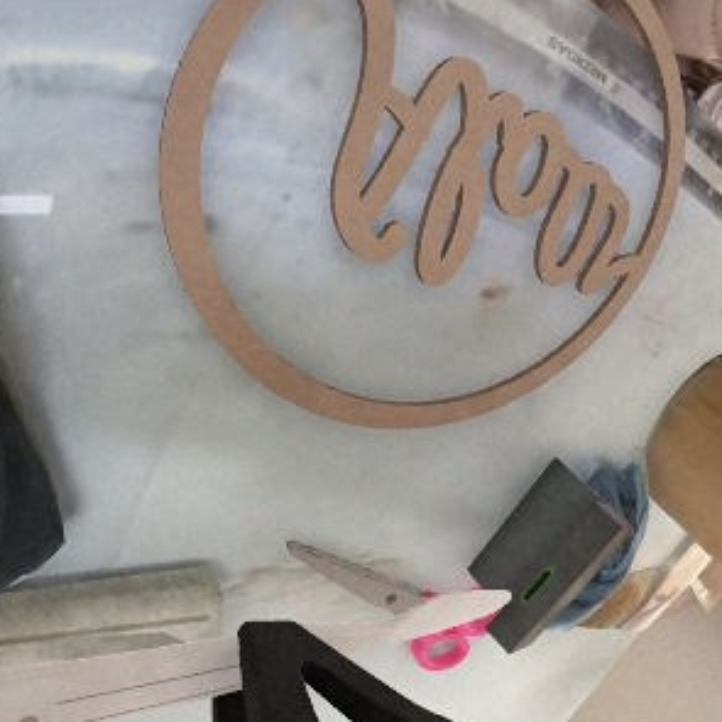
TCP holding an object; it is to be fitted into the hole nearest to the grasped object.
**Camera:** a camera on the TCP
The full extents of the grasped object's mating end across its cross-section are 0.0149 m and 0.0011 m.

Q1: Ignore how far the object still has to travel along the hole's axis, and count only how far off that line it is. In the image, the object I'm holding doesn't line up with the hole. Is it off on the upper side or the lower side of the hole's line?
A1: lower
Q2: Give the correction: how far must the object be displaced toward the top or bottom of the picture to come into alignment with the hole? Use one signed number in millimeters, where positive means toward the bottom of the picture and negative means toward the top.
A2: -3 mm
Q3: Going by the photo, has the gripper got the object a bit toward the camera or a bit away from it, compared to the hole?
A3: A bit away from the camera, 10 mm.
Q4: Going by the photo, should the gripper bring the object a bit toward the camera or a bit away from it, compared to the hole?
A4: A bit toward the camera, 10 mm.
